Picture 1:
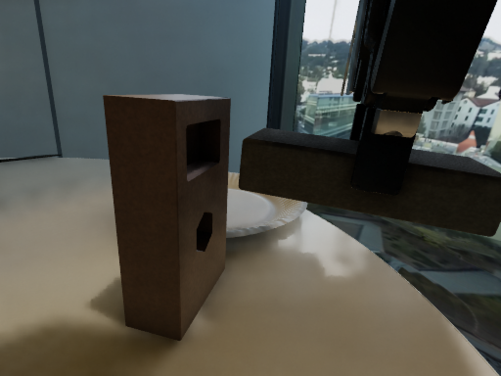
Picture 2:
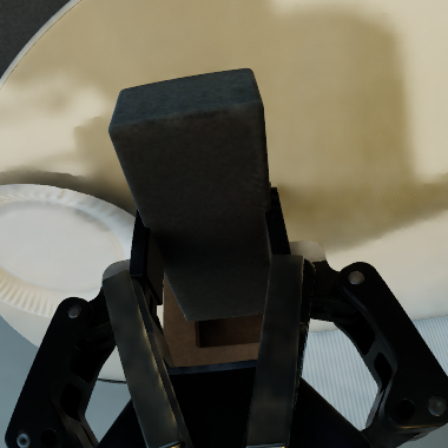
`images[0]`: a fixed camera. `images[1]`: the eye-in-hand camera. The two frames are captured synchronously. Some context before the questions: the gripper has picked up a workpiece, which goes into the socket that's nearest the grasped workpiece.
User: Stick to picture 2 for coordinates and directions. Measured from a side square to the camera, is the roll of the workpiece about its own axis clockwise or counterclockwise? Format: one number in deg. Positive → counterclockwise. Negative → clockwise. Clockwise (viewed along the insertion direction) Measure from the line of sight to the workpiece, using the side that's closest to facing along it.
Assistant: -6
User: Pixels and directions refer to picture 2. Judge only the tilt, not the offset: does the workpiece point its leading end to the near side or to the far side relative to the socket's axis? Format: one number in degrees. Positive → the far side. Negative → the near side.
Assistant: -3
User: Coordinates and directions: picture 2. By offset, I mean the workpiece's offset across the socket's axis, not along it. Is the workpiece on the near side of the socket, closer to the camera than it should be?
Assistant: No
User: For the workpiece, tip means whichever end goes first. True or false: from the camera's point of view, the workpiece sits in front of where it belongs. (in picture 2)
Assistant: False
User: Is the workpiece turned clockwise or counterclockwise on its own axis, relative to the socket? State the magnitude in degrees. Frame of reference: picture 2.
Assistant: 1 degree counterclockwise
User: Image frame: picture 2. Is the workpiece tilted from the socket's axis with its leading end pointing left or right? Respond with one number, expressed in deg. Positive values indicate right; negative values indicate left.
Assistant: 0
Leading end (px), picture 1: [250, 155]
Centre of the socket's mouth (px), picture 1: [205, 146]
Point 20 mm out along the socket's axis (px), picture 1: [236, 150]
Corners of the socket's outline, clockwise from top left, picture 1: [186, 125], [220, 117], [219, 162], [186, 182]
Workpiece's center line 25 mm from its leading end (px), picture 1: [291, 161]
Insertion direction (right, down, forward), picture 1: [-0.96, -0.13, 0.23]
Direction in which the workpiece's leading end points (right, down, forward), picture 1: [-0.96, -0.18, 0.20]
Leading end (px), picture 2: [229, 296]
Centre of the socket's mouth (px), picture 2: [236, 321]
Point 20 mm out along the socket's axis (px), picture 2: [233, 307]
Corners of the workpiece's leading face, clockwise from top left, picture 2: [185, 281], [268, 270], [276, 312], [186, 324]
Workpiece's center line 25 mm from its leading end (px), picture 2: [223, 271]
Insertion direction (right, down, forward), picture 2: [0.09, 0.58, 0.81]
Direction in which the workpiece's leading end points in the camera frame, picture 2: [0.10, 0.62, 0.78]
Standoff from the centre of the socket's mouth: 28.7 mm
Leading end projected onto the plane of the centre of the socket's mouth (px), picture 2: [233, 318]
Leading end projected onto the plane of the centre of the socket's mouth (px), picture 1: [206, 149]
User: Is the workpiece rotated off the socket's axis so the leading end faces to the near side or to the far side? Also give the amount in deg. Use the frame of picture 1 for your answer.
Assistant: 1 degree to the near side
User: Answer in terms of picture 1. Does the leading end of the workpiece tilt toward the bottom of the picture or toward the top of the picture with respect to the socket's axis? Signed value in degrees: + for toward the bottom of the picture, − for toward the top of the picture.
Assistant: -3
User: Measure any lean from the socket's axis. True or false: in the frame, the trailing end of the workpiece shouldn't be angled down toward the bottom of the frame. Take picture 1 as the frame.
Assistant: True
